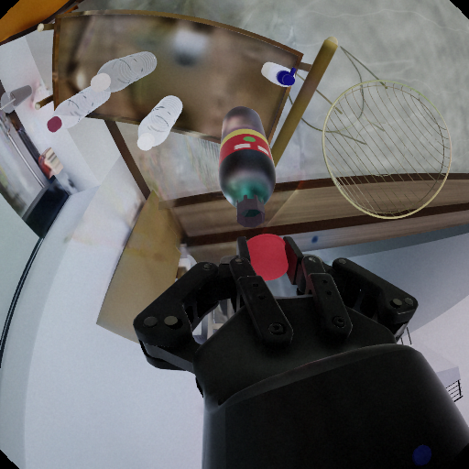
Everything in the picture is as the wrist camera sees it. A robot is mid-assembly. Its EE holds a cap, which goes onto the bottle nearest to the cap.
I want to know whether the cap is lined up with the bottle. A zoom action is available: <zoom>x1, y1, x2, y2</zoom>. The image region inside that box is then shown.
<zoom>210, 200, 320, 310</zoom>
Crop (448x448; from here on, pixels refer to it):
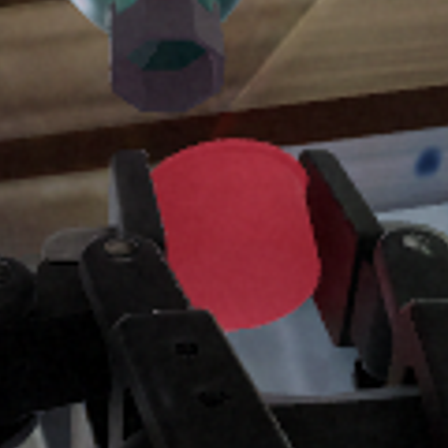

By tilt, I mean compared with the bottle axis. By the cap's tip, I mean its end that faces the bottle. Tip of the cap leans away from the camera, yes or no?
Yes

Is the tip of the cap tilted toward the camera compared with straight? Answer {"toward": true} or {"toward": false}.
{"toward": false}

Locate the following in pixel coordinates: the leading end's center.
(223,198)

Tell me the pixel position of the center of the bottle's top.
(167,75)

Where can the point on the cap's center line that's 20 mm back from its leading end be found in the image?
(236,285)

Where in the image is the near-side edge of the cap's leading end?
(218,138)

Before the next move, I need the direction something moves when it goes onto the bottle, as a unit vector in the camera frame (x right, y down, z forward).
[-0.02, -0.77, 0.63]

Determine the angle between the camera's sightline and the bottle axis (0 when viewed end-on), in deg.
47 degrees

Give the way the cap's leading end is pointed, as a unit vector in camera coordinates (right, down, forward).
[-0.03, -0.72, 0.69]

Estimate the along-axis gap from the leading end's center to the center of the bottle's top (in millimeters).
33.7 mm

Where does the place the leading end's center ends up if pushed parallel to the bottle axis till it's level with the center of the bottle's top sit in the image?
(206,69)

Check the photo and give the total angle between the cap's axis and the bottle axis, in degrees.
4 degrees
